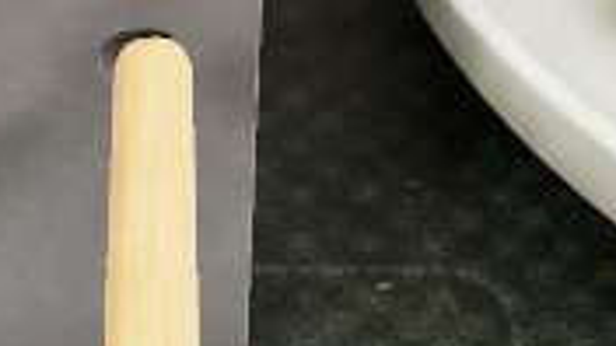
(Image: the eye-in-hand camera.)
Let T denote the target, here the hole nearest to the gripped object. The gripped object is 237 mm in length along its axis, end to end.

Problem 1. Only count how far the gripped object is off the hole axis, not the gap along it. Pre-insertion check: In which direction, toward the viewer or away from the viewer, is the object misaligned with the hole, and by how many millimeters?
Toward the viewer, 4 mm
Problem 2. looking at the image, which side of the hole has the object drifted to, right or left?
right
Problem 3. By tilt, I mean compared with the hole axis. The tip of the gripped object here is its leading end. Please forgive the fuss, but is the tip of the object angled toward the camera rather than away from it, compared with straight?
No
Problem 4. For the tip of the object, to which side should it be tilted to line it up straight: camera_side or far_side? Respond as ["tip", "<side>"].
["tip", "camera_side"]
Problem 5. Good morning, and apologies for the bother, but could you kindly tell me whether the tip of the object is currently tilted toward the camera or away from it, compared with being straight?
Away
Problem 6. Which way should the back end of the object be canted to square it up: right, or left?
It should be canted right.
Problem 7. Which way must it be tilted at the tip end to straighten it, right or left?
left
